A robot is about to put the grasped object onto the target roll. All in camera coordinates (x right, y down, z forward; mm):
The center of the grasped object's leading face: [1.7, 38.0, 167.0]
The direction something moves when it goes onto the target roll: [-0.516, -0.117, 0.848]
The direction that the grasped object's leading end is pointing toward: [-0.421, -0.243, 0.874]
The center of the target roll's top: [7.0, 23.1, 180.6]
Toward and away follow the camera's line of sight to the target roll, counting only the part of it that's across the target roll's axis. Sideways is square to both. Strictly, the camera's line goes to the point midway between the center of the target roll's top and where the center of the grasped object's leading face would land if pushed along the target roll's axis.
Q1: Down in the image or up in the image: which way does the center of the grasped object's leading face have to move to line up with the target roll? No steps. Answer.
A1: up
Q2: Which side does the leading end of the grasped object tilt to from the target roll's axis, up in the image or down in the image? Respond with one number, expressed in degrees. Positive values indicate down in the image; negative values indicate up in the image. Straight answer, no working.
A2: -9
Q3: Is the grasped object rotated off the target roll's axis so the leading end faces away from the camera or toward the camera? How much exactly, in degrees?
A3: away, 2 degrees
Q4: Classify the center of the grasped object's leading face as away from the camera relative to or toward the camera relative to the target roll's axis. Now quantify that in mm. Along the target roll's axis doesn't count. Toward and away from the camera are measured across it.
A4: toward, 4.2 mm
